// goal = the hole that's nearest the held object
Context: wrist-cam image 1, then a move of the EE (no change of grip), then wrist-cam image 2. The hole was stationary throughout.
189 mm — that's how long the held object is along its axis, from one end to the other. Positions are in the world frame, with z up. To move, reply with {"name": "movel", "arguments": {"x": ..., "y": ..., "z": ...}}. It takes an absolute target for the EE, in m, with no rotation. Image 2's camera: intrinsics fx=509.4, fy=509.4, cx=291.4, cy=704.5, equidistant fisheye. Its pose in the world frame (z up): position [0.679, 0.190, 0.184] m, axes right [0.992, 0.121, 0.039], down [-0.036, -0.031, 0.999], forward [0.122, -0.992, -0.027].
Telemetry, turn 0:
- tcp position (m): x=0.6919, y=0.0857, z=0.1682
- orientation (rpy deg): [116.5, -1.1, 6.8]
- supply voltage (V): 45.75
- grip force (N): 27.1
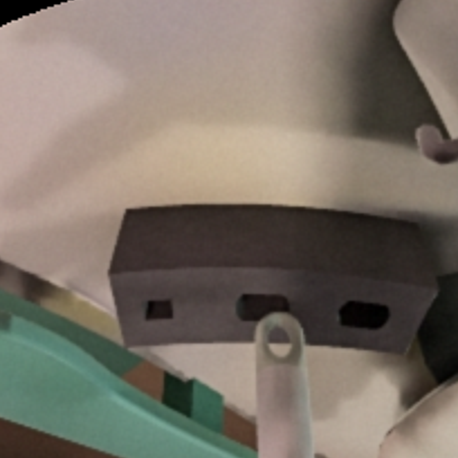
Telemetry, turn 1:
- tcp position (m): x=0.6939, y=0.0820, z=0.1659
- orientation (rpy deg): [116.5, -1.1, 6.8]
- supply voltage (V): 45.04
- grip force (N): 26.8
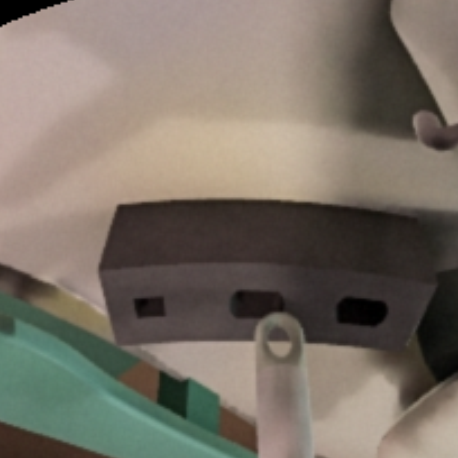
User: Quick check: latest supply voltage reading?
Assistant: 45.04 V

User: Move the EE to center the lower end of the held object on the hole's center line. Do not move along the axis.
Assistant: {"name": "movel", "arguments": {"x": 0.6882, "y": 0.0775, "z": 0.1659}}

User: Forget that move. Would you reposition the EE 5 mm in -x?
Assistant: {"name": "movel", "arguments": {"x": 0.6889, "y": 0.0820, "z": 0.1659}}
